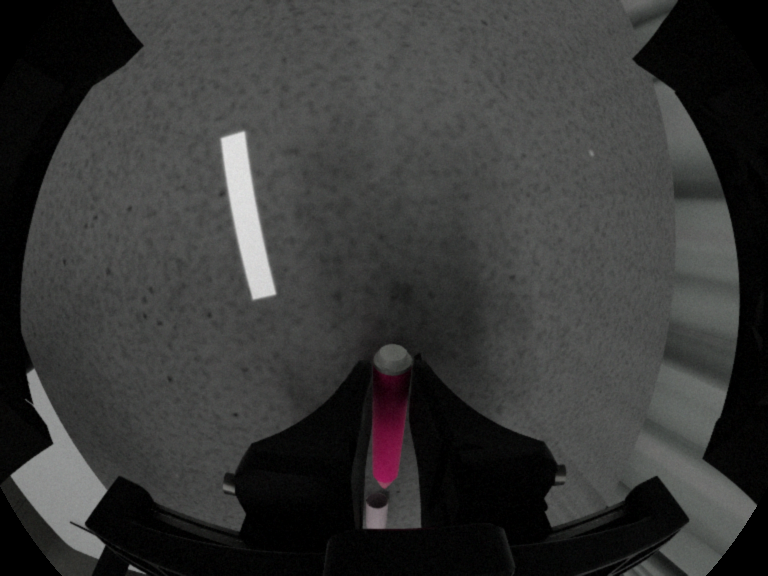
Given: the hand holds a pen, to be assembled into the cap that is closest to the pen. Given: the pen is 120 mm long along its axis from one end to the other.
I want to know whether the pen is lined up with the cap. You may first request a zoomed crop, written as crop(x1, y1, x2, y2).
crop(340, 430, 440, 530)
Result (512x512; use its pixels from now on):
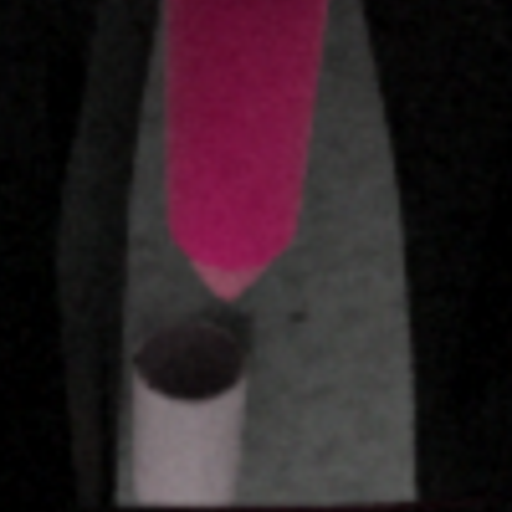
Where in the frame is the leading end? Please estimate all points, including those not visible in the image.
[227, 291]
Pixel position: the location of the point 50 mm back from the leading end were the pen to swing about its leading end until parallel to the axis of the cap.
[243, 14]
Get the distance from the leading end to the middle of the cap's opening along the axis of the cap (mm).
23.1 mm
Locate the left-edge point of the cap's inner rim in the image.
[139, 358]
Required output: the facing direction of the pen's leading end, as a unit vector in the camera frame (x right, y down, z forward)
[-0.03, 0.89, 0.45]
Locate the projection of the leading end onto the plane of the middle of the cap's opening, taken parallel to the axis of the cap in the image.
[220, 389]
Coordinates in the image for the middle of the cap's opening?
[190, 361]
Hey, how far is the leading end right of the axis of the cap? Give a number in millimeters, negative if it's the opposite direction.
4.4
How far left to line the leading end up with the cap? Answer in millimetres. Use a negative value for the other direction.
4.4
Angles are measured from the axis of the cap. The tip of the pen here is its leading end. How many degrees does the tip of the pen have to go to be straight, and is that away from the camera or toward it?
15°, toward the camera
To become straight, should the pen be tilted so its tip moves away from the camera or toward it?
It should be tilted so its tip moves toward the camera.
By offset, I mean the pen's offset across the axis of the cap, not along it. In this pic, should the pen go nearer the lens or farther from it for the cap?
Farther
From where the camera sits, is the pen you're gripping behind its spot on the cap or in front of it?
In front
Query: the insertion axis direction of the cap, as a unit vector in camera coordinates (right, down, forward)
[-0.04, 0.98, 0.21]
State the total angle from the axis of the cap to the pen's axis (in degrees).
15 deg
